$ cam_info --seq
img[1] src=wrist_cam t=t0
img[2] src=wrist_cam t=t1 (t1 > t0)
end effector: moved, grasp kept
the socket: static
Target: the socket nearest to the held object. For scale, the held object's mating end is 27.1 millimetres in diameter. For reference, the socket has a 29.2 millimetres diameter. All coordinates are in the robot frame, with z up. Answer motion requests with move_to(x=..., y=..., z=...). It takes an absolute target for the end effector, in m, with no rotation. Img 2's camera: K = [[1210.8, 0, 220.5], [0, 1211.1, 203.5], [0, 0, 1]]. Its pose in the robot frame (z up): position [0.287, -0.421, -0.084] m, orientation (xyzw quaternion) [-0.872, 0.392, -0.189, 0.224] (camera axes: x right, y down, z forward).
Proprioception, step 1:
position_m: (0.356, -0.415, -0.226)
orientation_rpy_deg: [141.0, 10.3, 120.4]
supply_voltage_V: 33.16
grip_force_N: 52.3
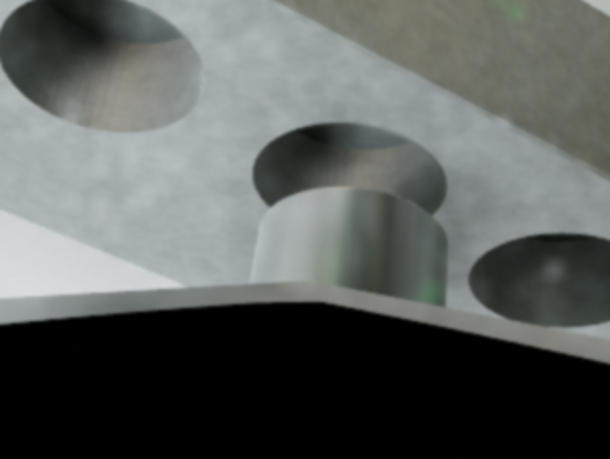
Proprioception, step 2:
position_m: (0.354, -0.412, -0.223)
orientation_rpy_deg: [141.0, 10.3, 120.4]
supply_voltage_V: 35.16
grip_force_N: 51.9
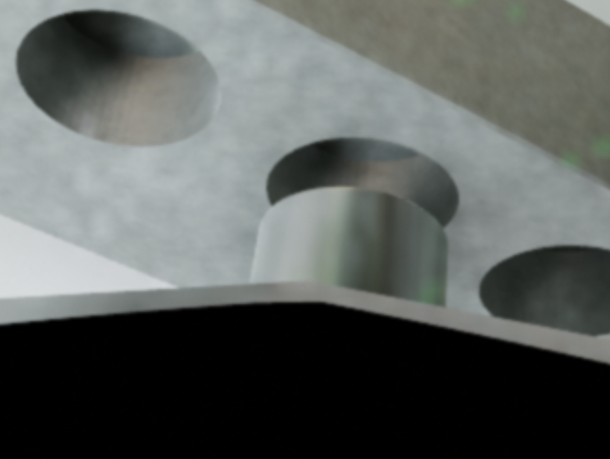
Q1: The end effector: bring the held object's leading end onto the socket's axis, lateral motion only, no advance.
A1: move_to(x=0.355, y=-0.414, z=-0.230)

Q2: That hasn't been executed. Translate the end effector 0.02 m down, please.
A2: move_to(x=0.354, y=-0.412, z=-0.243)
